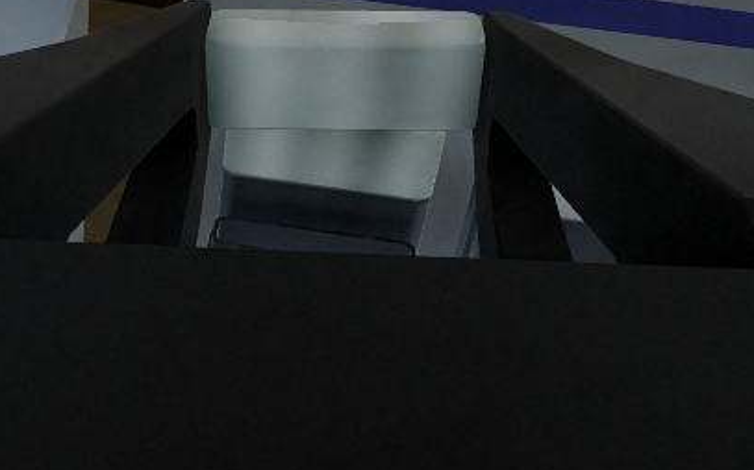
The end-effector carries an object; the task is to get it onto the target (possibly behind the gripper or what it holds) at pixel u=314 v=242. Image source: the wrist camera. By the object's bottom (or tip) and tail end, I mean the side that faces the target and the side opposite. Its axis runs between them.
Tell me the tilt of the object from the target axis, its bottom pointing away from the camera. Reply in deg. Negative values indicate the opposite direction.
0

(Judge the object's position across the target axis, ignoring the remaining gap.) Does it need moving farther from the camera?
Yes.

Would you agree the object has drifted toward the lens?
Yes

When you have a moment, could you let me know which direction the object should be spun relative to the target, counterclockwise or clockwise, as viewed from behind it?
Clockwise

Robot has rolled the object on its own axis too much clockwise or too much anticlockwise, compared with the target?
anticlockwise

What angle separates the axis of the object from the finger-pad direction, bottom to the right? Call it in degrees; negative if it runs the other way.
1

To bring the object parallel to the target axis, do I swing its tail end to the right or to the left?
Right

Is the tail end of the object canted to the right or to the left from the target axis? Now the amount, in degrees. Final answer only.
7 degrees left

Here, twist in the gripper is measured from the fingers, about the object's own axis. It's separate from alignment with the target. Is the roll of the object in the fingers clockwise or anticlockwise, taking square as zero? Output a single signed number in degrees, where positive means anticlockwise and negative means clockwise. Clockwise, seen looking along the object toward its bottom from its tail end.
2
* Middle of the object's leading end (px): (342, 112)
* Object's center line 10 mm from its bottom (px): (344, 39)
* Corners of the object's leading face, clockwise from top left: (210, 92), (472, 94), (480, 132), (205, 130)
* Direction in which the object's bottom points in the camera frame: [-0.01, 0.84, 0.54]
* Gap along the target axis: 34.4 mm
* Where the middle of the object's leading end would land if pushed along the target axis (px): (305, 316)
